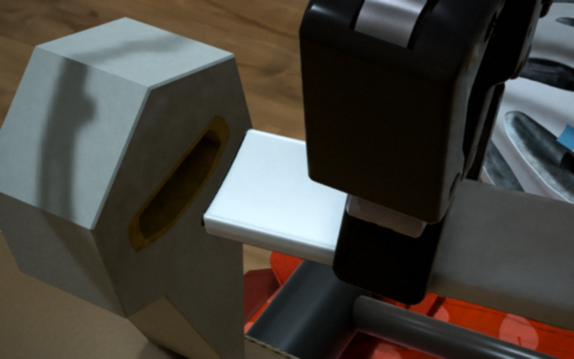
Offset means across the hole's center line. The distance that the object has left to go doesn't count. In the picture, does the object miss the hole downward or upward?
It misses upward in the picture.

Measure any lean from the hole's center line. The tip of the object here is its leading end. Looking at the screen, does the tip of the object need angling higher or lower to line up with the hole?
Higher

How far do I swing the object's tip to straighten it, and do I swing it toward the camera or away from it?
9°, away from the camera

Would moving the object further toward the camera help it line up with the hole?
No
